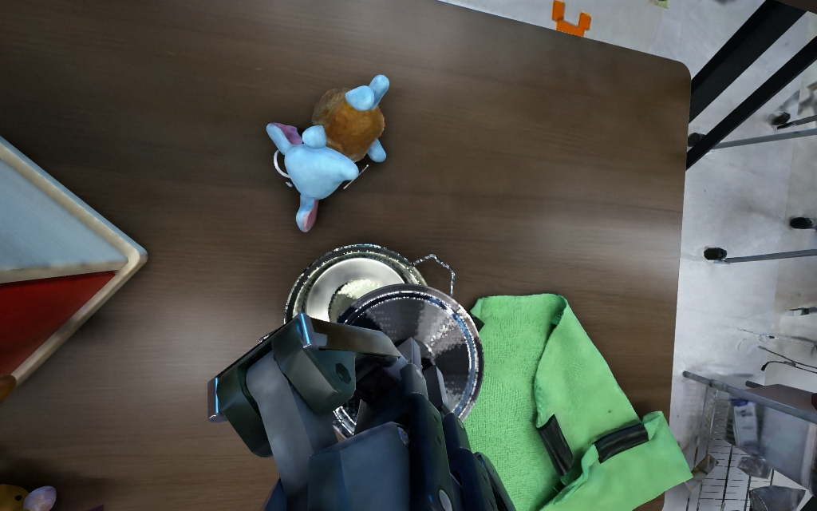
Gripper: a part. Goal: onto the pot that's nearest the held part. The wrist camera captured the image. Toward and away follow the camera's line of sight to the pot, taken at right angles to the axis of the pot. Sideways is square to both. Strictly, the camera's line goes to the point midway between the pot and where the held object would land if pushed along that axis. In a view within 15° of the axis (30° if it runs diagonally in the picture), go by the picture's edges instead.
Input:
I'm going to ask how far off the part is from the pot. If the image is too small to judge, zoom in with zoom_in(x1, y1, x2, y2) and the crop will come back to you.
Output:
zoom_in(230, 160, 550, 480)
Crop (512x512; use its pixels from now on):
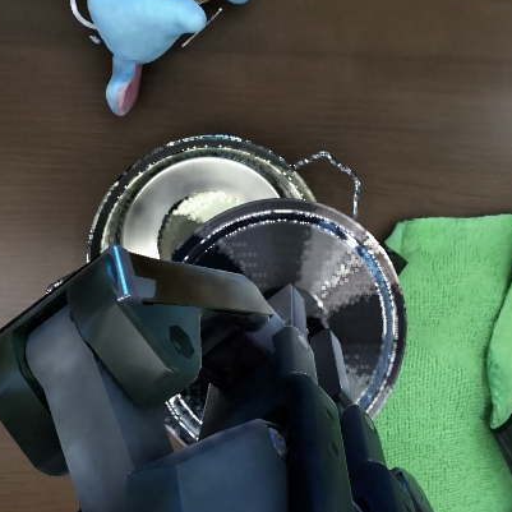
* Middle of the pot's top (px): [213, 254]
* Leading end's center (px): [279, 332]
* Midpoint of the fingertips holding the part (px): [292, 330]
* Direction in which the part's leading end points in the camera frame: [-0.21, 0.04, 0.98]
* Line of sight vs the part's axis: 21°
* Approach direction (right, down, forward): [-0.22, -0.01, 0.98]

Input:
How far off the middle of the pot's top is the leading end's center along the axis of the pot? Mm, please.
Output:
Unclear when looking along the axis: roughly 24 to 46 mm. A look from the side would settle it.
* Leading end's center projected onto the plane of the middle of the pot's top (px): [264, 304]

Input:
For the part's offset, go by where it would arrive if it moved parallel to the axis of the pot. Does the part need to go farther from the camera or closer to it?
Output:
Closer to the camera, by 29.5 mm.

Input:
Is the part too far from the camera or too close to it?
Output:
Too far from the camera, by 29.5 mm.

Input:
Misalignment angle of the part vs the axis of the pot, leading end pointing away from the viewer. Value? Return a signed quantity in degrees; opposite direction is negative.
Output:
3

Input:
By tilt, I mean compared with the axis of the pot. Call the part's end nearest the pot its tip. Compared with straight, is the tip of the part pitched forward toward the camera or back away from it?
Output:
The tip is pitched back away from the camera.
